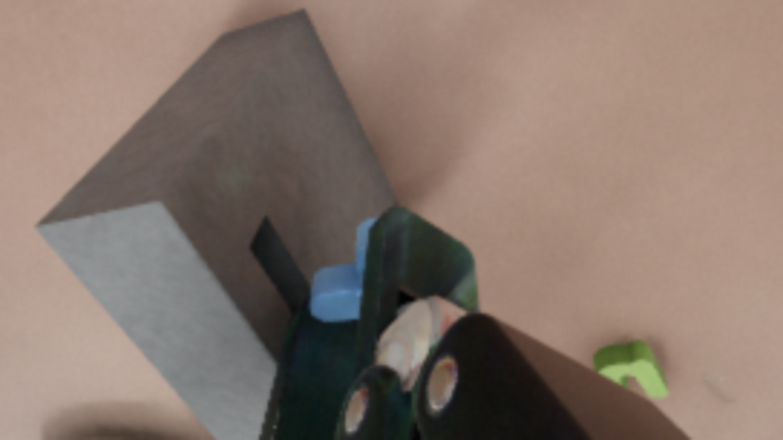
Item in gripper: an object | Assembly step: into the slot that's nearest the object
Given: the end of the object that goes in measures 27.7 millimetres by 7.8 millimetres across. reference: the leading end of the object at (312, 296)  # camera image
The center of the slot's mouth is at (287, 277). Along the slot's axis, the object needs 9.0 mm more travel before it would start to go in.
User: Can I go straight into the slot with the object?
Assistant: Not yet. Swing the object's tail end 16° toward the camera, pivoting on its leading end. Shift the object 5 mm up in the image and 5 mm away from the camera. Then guide it straight in.

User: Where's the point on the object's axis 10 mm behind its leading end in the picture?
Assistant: (358, 289)

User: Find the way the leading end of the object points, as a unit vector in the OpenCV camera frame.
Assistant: [-0.98, 0.17, 0.06]

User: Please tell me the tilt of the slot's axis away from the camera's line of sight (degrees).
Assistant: 58

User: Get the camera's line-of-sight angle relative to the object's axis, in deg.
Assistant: 76

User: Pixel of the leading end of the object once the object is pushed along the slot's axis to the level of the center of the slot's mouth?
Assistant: (276, 300)

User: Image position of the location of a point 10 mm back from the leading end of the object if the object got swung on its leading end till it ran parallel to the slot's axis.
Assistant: (354, 290)
